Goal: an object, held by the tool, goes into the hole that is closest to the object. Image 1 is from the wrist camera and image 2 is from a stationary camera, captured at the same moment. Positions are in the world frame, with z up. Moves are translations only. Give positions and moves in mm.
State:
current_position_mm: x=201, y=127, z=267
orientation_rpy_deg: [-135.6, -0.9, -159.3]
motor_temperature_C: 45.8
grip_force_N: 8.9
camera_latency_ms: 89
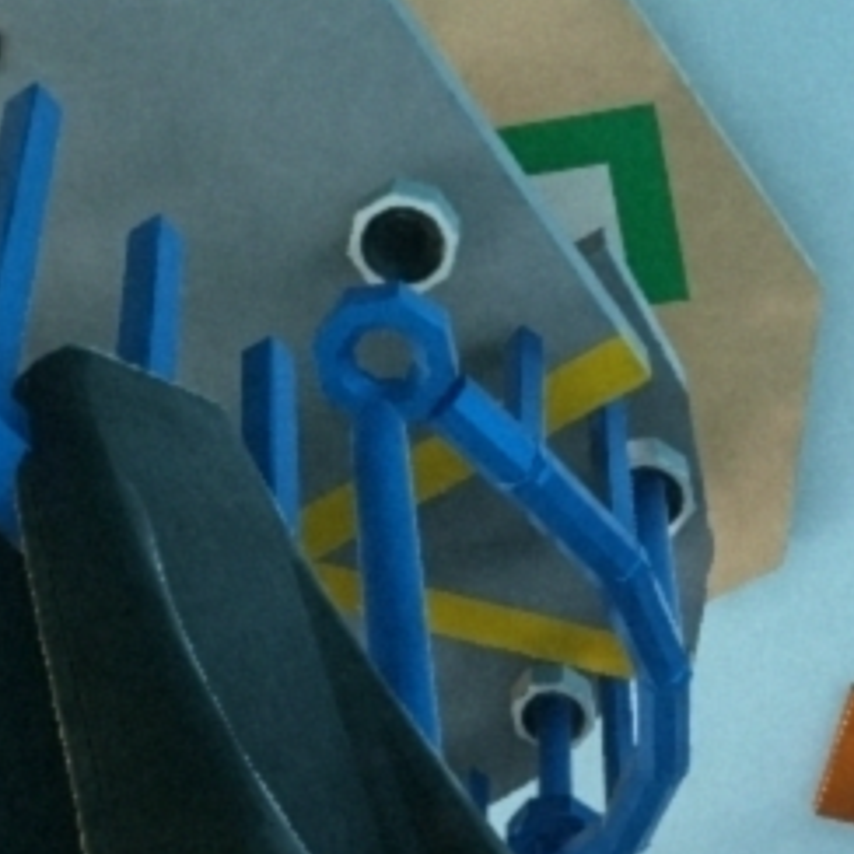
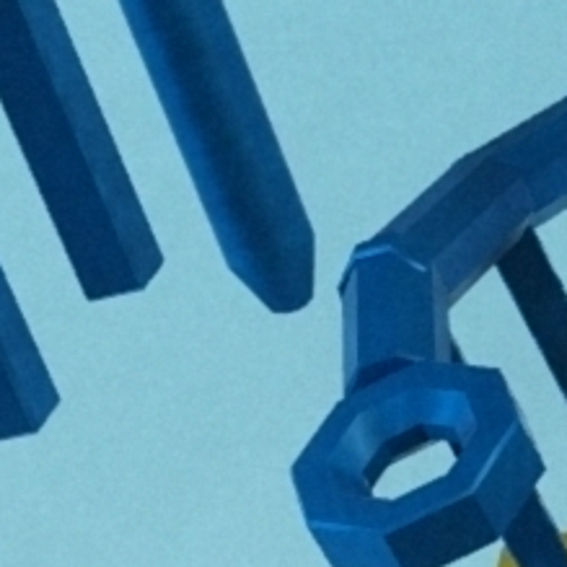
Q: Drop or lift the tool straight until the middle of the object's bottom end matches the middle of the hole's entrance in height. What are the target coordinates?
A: x=201, y=127, z=253

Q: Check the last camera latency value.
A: 89 ms
